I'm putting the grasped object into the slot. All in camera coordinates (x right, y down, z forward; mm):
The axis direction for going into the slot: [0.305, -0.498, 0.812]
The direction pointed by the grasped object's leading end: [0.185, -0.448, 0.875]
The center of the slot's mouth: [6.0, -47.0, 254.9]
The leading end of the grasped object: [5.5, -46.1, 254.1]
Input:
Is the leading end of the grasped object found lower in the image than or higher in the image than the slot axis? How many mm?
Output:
lower, 0.3 mm
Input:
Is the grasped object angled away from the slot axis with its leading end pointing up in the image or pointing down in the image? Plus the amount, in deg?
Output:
down, 4°
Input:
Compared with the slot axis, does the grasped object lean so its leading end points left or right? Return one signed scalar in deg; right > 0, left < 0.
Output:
-7
